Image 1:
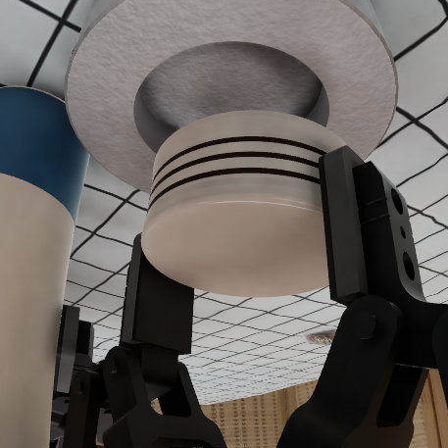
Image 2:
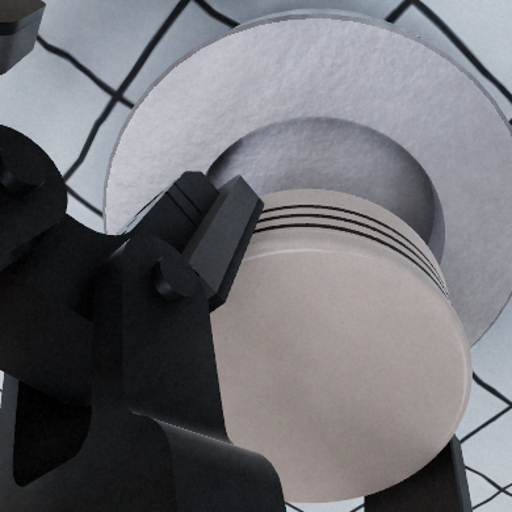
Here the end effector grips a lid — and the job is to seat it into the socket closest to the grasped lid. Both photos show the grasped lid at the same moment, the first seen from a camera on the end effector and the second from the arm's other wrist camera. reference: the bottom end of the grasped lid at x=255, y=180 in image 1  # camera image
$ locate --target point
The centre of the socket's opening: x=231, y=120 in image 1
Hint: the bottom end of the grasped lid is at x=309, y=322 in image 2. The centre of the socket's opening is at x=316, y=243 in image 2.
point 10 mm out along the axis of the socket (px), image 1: x=231, y=142
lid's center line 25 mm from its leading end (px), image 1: x=253, y=253
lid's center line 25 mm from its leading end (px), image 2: x=304, y=393
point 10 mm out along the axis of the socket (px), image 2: x=315, y=262
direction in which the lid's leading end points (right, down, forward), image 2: [0.07, -0.48, 0.88]
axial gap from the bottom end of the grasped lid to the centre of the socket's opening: 25.2 mm
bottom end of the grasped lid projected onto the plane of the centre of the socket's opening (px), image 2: x=312, y=267
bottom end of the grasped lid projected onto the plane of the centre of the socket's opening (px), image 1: x=252, y=120
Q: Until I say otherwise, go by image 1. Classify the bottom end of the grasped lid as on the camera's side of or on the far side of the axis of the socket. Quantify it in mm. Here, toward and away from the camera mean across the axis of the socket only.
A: far side, 0.8 mm
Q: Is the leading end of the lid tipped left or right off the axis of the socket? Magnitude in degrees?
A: right, 4°
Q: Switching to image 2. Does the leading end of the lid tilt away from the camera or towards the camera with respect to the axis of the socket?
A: away
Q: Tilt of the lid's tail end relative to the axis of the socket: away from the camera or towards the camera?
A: towards
